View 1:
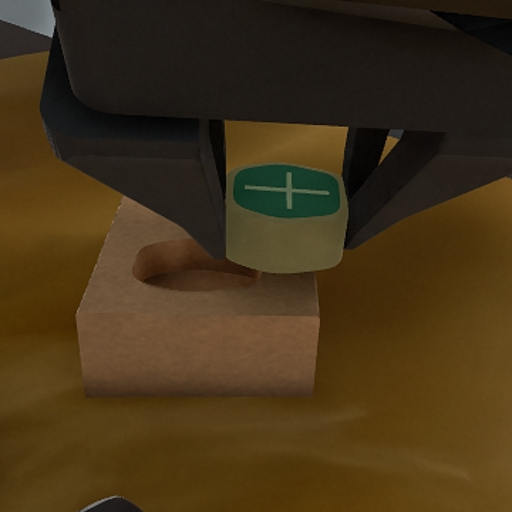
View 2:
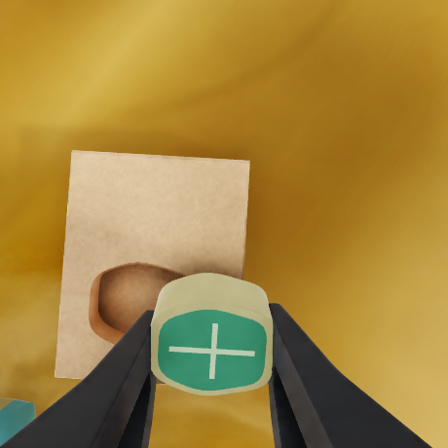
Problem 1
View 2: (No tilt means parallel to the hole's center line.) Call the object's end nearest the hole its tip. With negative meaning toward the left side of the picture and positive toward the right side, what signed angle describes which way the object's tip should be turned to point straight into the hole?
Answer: +3°
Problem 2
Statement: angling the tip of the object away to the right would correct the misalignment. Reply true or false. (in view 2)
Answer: true
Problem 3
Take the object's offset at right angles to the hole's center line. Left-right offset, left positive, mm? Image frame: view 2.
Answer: -19.8 mm
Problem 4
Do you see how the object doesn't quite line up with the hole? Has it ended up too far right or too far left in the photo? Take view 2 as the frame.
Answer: It's ended up too far right.
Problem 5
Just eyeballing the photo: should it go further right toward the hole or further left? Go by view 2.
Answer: It should go further left.
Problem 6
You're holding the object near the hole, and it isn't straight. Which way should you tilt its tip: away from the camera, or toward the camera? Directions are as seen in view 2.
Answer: away
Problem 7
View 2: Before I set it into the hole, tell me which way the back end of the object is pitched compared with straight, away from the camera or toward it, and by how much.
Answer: Away from the camera by 11°
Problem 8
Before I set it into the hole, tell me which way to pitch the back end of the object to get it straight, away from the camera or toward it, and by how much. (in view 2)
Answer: Toward the camera by 11°
